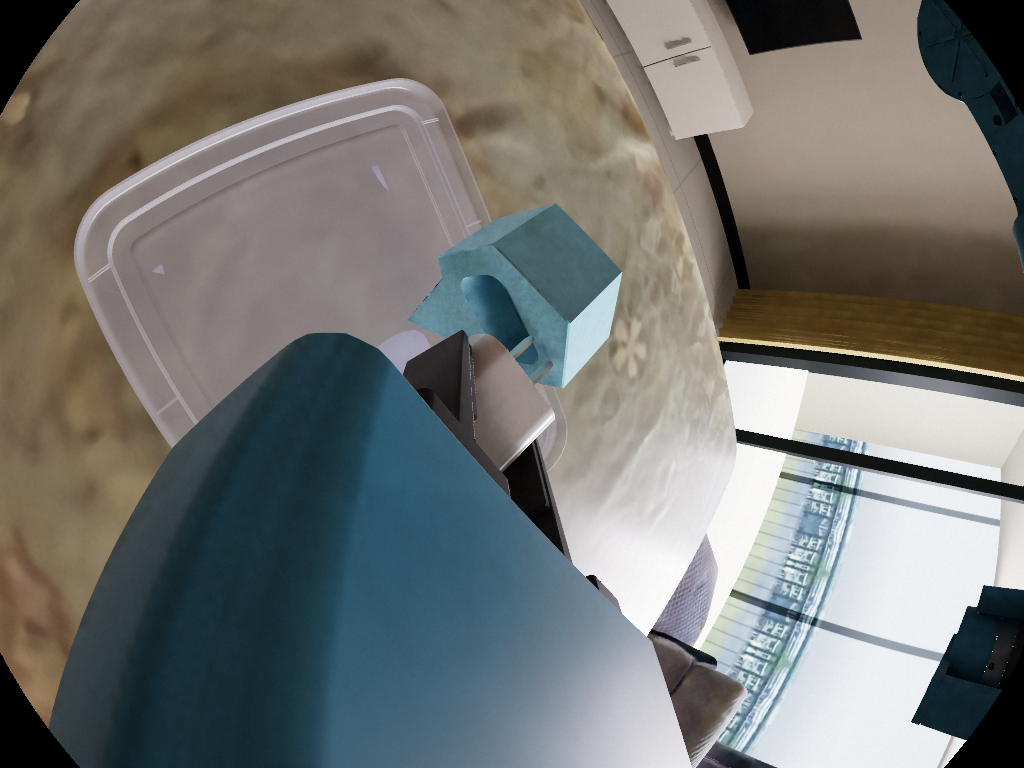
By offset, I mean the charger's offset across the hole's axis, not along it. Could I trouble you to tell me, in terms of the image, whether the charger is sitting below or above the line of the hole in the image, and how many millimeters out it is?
Below, 19.8 mm
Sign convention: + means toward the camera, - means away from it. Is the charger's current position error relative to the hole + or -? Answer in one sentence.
The error is +.
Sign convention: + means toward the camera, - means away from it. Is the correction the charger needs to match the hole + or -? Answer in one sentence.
The correction is -.
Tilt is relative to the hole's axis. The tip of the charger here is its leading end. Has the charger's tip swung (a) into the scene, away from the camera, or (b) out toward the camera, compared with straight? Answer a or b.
b
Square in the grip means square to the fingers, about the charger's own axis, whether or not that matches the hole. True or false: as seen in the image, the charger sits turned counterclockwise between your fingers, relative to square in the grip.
True
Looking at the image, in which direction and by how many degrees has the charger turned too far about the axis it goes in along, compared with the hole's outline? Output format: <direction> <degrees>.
counterclockwise 12
